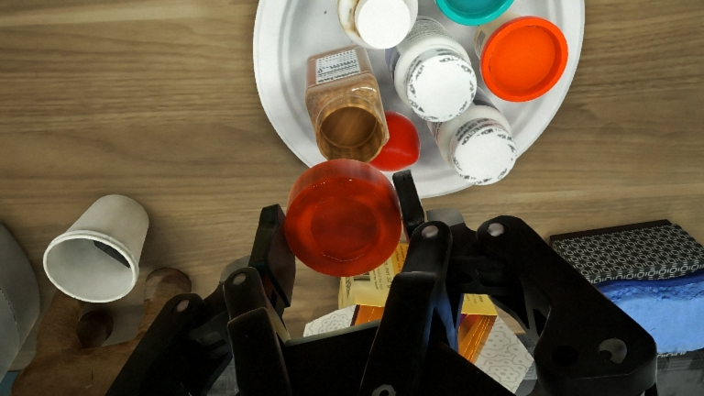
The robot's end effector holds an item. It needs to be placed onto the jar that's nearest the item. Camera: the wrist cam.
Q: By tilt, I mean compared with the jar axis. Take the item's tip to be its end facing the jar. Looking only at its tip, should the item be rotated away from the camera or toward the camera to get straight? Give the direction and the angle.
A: Toward the camera, 3°
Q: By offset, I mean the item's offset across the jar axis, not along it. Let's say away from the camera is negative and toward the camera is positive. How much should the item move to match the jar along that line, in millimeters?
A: -5.0 mm
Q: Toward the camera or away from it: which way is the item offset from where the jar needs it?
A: Toward
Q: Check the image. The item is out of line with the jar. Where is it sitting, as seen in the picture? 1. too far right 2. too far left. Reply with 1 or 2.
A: 2
